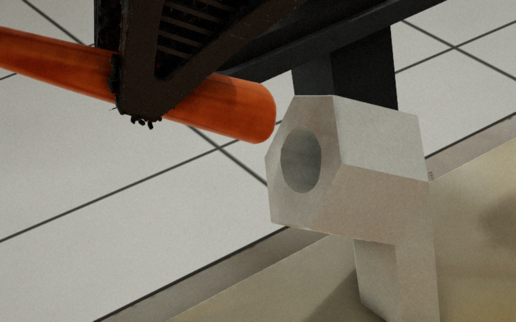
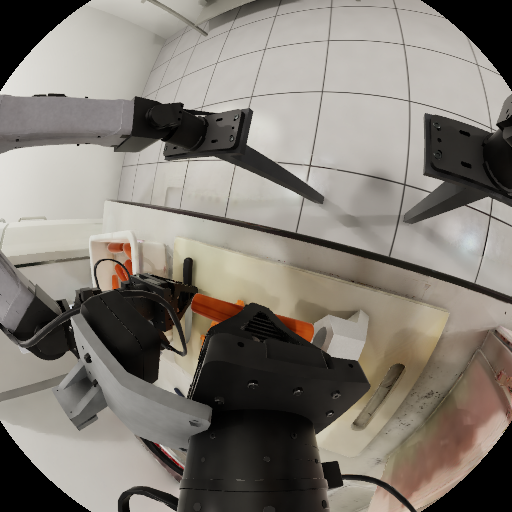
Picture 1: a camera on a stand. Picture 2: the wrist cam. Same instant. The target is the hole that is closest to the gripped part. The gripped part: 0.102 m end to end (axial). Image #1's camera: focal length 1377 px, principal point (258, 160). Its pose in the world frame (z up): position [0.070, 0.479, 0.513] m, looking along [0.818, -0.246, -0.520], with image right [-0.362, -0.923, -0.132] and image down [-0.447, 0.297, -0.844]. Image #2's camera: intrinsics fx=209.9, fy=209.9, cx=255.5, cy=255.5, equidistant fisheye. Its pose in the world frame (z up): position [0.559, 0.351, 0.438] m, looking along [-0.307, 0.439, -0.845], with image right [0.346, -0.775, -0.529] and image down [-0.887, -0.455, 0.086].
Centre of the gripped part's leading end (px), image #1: (264, 116)
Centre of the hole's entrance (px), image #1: (301, 160)
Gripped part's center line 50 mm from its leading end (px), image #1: (133, 82)
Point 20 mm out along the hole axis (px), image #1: (251, 149)
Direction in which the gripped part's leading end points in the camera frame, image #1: [0.85, 0.21, 0.48]
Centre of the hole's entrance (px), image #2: (318, 340)
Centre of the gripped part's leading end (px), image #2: (308, 338)
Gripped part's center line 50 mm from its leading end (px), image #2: (253, 322)
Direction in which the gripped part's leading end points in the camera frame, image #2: [0.94, 0.34, 0.09]
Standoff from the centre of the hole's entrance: 16.0 mm
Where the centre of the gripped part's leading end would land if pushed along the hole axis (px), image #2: (324, 342)
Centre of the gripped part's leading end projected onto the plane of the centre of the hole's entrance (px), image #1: (304, 125)

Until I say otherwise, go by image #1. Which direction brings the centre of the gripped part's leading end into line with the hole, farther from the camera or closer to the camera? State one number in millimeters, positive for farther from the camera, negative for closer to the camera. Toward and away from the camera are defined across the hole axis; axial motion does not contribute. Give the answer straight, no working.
-3.2

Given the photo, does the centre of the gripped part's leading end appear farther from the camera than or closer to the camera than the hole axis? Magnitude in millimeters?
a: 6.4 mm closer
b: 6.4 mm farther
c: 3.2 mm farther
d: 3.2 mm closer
c

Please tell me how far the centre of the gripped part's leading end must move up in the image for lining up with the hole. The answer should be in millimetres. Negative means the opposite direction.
-12.0

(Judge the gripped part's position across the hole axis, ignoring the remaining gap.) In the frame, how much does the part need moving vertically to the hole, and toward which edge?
12.0 mm, toward the bottom edge

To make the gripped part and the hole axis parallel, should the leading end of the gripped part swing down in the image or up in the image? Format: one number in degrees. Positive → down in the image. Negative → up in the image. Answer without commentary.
-1
